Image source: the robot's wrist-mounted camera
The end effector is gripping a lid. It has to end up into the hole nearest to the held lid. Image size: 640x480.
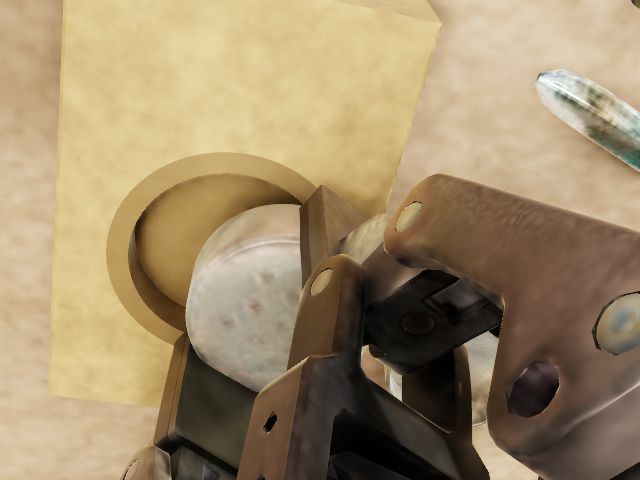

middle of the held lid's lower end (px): (281, 282)
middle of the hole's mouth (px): (228, 263)
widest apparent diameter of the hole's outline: 199 px
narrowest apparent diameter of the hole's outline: 167 px
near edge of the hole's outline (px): (230, 173)
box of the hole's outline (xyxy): [128, 174, 326, 341]
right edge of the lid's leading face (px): (370, 286)
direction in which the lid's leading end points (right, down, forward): [-0.05, -0.48, 0.88]
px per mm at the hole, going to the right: 4.4
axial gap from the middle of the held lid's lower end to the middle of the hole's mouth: 5 mm
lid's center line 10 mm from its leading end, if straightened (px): (281, 309)
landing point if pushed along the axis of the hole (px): (281, 271)
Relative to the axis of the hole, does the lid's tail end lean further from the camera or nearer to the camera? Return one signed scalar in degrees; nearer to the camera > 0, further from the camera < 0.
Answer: 3.3
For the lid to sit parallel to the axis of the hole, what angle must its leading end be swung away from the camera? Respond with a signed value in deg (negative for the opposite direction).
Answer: -3.3
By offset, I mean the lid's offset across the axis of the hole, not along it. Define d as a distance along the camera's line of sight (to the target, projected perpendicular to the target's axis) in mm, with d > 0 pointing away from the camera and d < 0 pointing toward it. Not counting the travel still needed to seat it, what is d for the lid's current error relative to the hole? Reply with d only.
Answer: 2
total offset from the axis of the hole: 12 mm
